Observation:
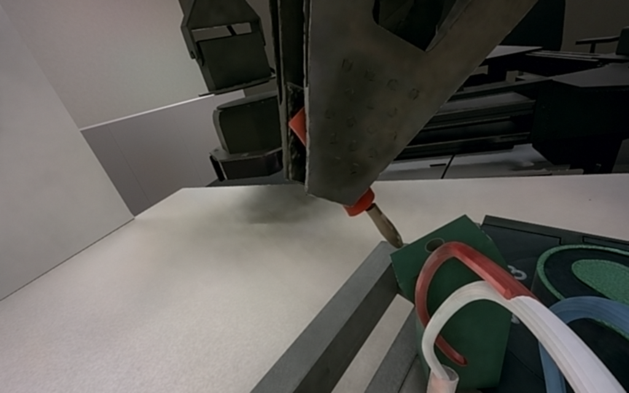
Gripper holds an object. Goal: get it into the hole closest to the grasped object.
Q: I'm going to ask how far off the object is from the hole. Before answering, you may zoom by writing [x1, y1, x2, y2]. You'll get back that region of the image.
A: [340, 160, 500, 320]
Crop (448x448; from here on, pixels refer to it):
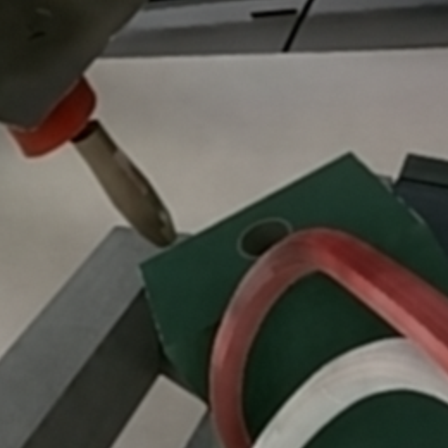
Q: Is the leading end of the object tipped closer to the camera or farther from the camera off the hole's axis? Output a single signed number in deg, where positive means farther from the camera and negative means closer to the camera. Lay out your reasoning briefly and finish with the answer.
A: Leading end at (166, 240)
10 mm back along its center line: (112, 165)
If it were straight, that would be at (111, 166)
The difference has a component of 0.2 px closer to the camera
At about 5.08 px/mm, that's 0.2 / 5.08 = 0.0 mm
Its tail end leans asin(0.0 / 10) = 0° that way
So: 0
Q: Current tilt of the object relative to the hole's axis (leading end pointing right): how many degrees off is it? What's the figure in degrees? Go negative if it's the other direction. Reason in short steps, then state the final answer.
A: Leading end at (166, 240)
10 mm back along its center line: (112, 165)
If it were straight, that would be at (111, 166)
The difference has a component of 1.5 px right
At about 10.7 px/mm, that's 1.5 / 10.7 = 0.1 mm
Its tail end leans asin(0.1 / 10) = 1° that way, so its leading end points left
So: -1
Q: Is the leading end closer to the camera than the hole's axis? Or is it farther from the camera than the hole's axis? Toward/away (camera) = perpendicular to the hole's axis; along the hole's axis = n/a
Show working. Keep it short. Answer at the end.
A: Leading end at (166, 240), hole at (264, 238)
Gap along the axis ≈ 7.3 mm
Pushed straight in, it lands at (203, 290)
Its miss has a component of 14.6 px closer to the camera
Scale that way ≈ 6.64 px/mm
Offset = 14.6 / 6.64 = 2.2 mm
So: closer
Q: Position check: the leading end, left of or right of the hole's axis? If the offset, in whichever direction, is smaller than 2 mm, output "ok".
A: left
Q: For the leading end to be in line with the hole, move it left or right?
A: right
